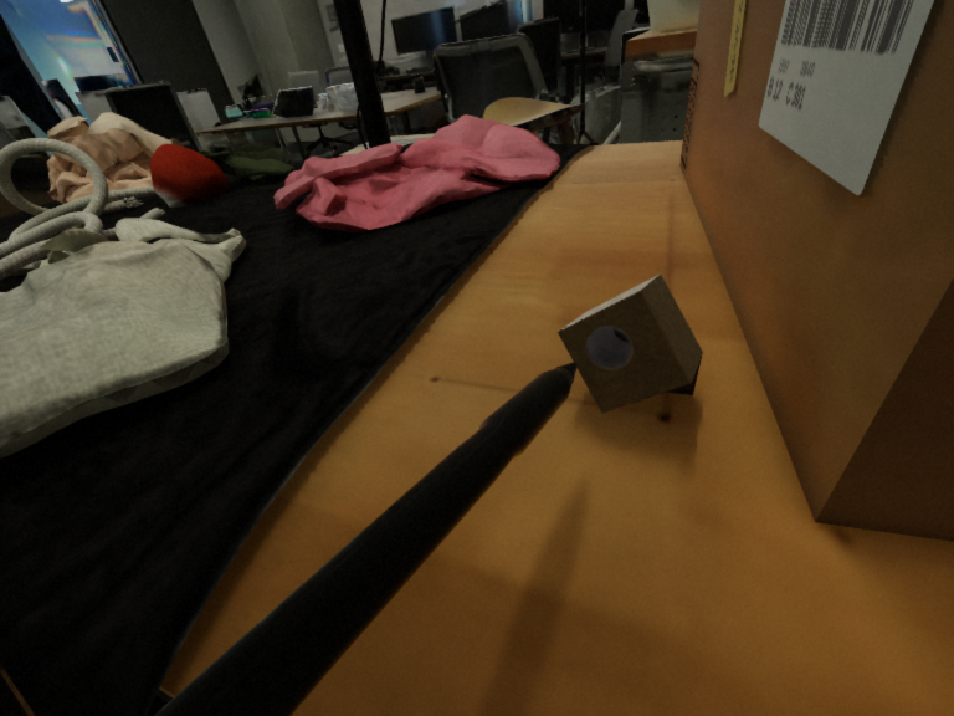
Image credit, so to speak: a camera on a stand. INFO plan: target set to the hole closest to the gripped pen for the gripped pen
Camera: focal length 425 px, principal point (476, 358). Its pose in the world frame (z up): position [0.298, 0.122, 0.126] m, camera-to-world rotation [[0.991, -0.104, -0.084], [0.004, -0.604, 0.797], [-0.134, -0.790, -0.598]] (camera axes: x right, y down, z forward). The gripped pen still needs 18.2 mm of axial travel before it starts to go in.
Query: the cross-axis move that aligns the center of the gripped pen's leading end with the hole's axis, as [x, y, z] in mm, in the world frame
[5.0, -2.5, 1.3]
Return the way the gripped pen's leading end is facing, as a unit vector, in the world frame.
[0.48, 0.83, -0.29]
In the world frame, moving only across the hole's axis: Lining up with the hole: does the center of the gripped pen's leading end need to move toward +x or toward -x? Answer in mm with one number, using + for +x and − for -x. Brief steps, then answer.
Move to the right ≈ 5.6 mm, along [0.86, -0.50, 0.03]
Move toward the bottom of the picture ≈ -1.2 mm, along [-0.13, -0.27, -0.95]
x: 5.6 × 0.86 + -1.2 × -0.13 = 5.0 mm
So: 5.0
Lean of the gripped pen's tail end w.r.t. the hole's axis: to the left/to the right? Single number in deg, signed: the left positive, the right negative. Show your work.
Leading end at (573, 365)
50 mm back along its center line: (495, 444)
If it were straight, that would be at (492, 441)
The difference has a component of 2.8 px to the right
At about 4.28 px/mm, that's 2.8 / 4.28 = 0.7 mm
Its tail end leans asin(0.7 / 50) = 1° that way, so its leading end points to the left
So: -1
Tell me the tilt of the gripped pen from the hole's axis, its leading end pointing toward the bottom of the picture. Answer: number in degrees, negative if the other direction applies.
-1
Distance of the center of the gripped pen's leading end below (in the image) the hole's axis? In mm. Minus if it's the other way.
1.2
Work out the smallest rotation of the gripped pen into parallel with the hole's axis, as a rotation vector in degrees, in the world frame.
[-1, 0, -1]
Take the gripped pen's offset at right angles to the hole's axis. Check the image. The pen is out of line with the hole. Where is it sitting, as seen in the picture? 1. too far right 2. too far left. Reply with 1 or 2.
2
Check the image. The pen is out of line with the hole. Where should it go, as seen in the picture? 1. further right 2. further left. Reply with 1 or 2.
1
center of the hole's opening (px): (608, 348)
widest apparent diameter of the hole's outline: 43 px
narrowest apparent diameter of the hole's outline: 39 px
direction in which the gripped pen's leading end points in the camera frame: [0.52, -0.32, 0.79]
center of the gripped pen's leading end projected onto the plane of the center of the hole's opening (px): (592, 348)
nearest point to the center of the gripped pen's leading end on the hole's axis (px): (591, 366)
